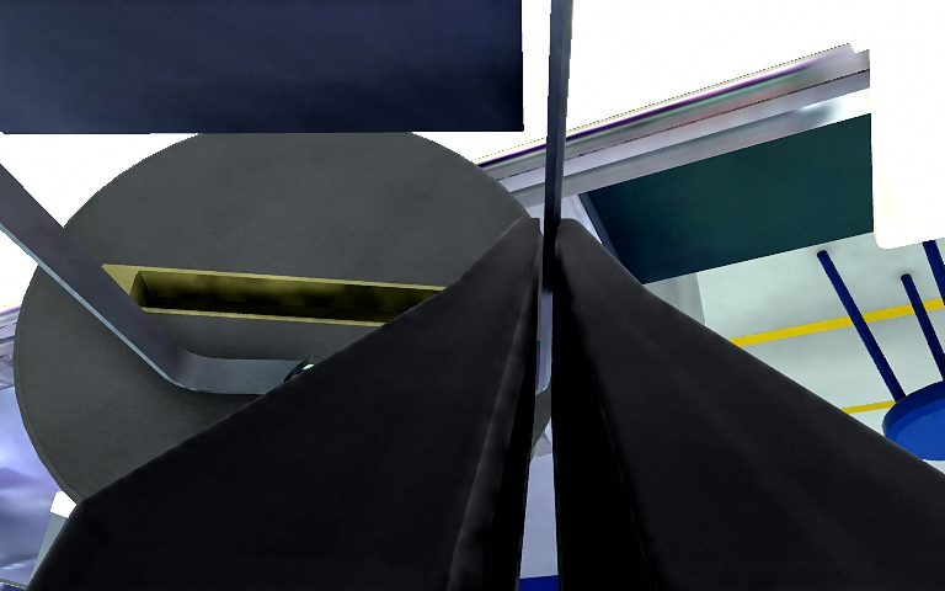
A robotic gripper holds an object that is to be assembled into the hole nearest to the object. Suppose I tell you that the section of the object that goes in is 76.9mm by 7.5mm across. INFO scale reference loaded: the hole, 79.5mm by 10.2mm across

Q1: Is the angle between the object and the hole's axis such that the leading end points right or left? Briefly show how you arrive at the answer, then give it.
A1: Leading end at (362, 381)
50 mm back along its center line: (294, 257)
If it were straight, that would be at (356, 227)
The difference has a component of 64.9 px left
At about 6.83 px/mm, that's 64.9 / 6.83 = 9.5 mm
Its rear end leans asin(9.5 / 50) = 11° that way, so its leading end points right
=> Right

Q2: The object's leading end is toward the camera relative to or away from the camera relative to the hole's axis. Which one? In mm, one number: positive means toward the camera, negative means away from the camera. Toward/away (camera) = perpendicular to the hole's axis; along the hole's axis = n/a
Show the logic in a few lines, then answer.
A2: Leading end at (362, 381), hole at (306, 299)
Gap along the axis ≈ 9.4 mm
Pushed straight in, it lands at (363, 401)
Its miss has a component of 107.7 px toward the camera
Scale that way ≈ 3.84 px/mm
Offset = 107.7 / 3.84 = 28.0 mm
=> 28.0

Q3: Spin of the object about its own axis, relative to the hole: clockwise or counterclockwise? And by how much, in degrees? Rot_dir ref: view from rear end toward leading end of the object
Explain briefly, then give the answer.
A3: Across its leading end, its midline runs from (201, 378) to (529, 385)
Matched to the hole, that would run from (200, 383) to (529, 379)
So it's rolled about 2° clockwise
=> Clockwise, 2°

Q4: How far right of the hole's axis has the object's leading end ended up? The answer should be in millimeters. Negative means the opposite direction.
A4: 10.2

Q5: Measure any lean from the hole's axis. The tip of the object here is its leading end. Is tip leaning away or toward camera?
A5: away

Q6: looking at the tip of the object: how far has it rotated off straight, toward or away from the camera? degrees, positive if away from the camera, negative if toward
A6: +5°
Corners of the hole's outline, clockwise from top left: (137, 270), (475, 292), (475, 328), (125, 306)
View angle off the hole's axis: 34°
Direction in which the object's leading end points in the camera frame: [0.07, 0.46, 0.88]
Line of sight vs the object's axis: 24°
